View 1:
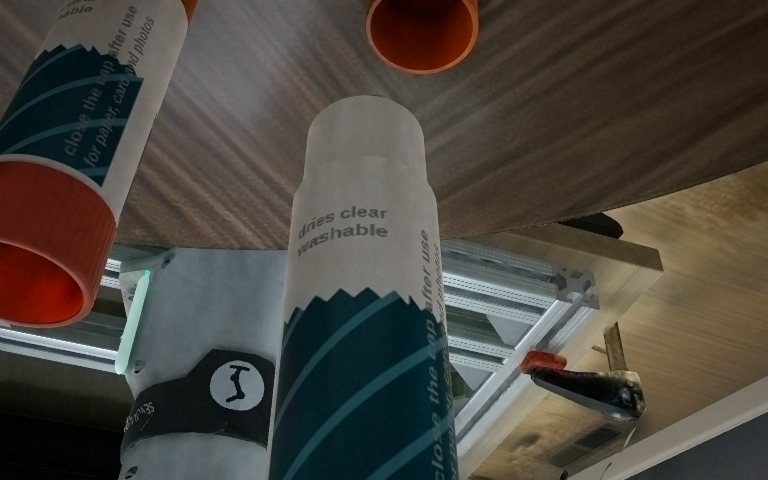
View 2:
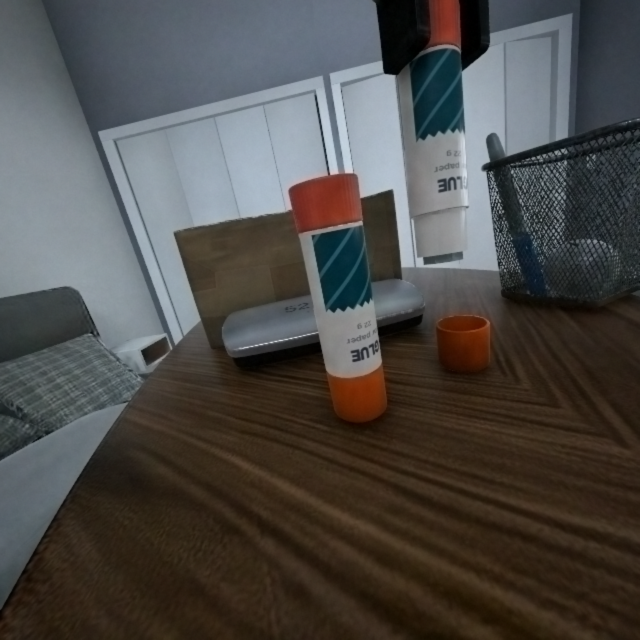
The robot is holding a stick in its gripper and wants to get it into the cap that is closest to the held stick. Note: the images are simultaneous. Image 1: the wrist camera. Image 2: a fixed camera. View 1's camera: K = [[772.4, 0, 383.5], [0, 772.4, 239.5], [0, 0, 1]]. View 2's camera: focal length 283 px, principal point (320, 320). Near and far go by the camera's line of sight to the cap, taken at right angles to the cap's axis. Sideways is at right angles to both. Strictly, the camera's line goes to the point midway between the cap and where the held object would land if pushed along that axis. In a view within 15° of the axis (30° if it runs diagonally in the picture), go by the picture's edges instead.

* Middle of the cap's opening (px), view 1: (421, 29)
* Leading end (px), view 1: (365, 131)
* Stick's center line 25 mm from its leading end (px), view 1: (364, 217)
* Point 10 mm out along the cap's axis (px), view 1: (420, 56)
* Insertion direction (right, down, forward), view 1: [0.06, -0.78, 0.63]
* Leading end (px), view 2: (442, 261)
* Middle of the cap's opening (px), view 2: (461, 323)
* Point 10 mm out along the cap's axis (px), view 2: (460, 305)
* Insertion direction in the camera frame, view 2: [0.19, 0.94, 0.29]
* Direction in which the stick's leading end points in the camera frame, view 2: [0.16, 0.97, 0.19]
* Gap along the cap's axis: 35.6 mm
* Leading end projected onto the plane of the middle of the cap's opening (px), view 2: (446, 328)
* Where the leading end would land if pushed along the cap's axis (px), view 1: (376, 25)
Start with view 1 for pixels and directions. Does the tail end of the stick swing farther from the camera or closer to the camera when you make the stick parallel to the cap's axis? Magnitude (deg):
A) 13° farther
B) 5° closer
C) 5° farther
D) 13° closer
C
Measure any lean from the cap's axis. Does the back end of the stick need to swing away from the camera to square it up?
Yes
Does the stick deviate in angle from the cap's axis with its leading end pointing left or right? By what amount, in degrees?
3° left
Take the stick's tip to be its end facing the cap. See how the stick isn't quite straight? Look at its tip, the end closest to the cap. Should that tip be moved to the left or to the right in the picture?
Right
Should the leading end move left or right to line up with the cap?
Right
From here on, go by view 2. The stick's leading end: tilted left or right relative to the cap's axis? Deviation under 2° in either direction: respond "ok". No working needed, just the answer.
ok
